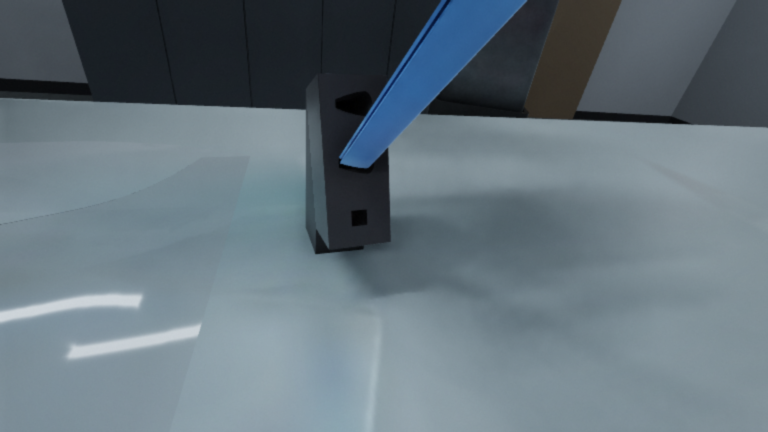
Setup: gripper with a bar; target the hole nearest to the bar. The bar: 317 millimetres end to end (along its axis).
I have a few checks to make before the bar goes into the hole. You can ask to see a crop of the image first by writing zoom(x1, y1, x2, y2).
zoom(310, 120, 410, 220)
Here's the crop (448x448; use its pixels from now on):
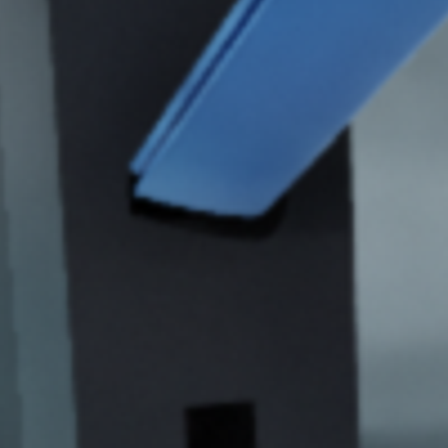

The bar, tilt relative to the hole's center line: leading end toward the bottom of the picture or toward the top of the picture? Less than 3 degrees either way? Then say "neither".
Down

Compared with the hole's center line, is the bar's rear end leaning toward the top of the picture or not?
Yes

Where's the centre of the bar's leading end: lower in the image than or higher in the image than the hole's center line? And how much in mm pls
Higher, 2 mm

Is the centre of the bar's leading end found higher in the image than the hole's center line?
Yes

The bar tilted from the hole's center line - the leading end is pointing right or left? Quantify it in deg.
Left, 3 degrees
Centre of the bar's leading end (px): (204, 176)
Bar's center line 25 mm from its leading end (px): (297, 60)
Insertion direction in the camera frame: [-0.31, -0.19, 0.93]
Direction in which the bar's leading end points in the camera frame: [-0.34, 0.20, 0.92]

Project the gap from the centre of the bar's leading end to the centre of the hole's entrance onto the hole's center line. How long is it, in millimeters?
Can't tell exactly when looking along the axis: roughly 0 to 12 mm. A side view would help.
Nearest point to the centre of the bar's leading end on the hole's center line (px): (228, 195)
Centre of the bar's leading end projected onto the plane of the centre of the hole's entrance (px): (186, 173)
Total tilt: 22 degrees
